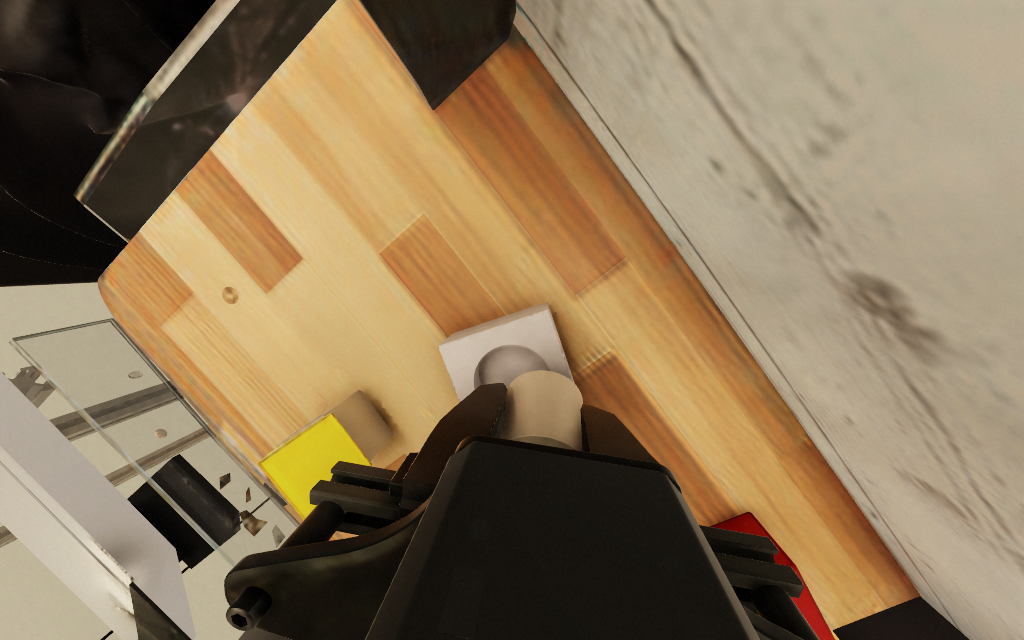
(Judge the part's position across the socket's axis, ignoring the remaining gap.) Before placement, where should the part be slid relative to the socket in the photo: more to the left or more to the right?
It should be slid more to the left.
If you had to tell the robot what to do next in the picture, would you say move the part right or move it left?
I'd say move it left.
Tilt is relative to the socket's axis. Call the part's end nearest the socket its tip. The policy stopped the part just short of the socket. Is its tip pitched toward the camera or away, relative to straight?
Its tip is pitched toward the camera.
